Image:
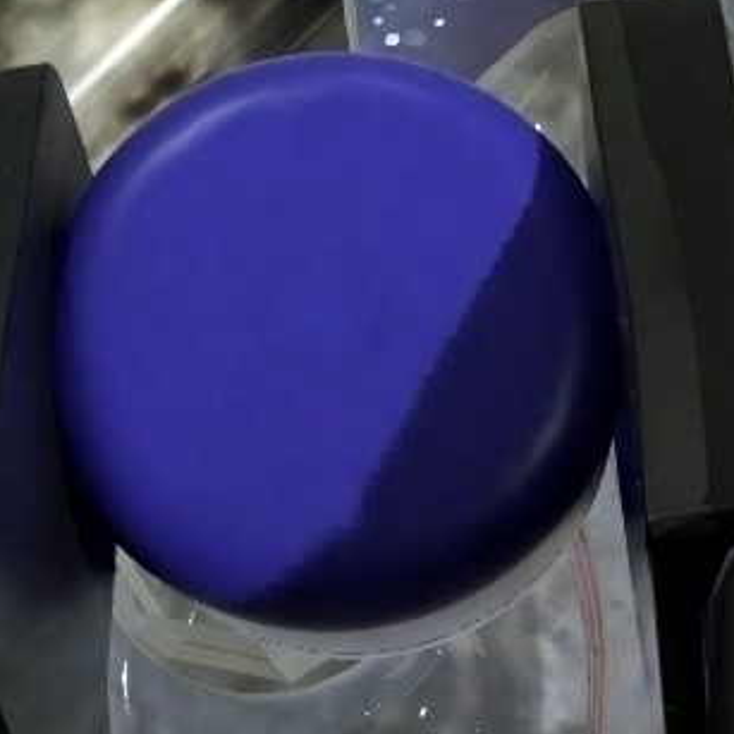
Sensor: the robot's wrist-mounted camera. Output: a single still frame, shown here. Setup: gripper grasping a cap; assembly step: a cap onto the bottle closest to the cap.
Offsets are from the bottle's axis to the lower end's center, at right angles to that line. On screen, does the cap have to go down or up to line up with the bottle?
Down
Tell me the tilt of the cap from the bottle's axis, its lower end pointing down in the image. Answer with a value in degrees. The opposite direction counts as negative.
-1
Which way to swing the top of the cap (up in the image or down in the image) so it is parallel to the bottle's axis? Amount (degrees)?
Up, 1°
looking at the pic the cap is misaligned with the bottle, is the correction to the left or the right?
to the left
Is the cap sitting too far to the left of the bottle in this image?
No
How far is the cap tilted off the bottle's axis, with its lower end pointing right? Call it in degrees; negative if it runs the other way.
2
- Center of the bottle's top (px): (240, 480)
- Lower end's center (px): (356, 399)
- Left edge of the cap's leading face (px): (102, 402)
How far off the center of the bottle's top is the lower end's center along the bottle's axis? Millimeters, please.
Unclear when looking along the axis: about 16 to 31 mm. A look from the side would help.
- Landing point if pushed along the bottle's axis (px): (369, 463)
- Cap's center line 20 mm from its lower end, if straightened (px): (338, 312)
